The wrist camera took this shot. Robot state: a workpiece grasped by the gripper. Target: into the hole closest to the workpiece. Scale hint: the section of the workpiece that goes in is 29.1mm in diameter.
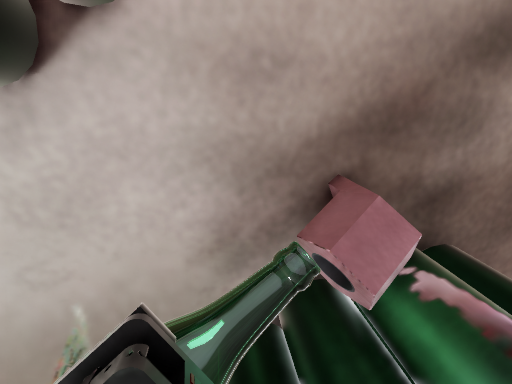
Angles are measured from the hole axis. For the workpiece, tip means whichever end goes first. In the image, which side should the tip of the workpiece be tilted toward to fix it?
Left
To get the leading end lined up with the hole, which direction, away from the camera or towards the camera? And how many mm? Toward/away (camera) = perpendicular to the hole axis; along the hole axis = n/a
Can't tell exactly from this view: somewhere between 3 mm towards and 8 mm away. I'd look again from closer, or from another side.
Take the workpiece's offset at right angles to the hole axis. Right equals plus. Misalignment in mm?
-18 mm
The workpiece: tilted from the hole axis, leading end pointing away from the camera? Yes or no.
no
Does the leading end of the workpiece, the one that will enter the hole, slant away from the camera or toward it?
toward
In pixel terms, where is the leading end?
(307, 255)
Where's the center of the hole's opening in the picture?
(331, 272)
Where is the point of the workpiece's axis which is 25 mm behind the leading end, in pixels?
(279, 280)
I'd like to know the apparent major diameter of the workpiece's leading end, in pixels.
42
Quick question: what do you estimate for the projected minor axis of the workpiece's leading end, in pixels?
3
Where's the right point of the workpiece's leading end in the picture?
(322, 271)
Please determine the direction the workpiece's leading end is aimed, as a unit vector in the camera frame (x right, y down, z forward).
[0.76, -0.65, 0.07]
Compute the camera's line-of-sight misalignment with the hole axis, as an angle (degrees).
76
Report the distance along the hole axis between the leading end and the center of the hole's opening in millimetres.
3 mm
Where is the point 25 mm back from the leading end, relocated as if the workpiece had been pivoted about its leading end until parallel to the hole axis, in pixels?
(281, 283)
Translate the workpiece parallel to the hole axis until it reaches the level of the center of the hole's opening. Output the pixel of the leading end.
(310, 252)
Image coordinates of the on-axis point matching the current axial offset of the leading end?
(329, 275)
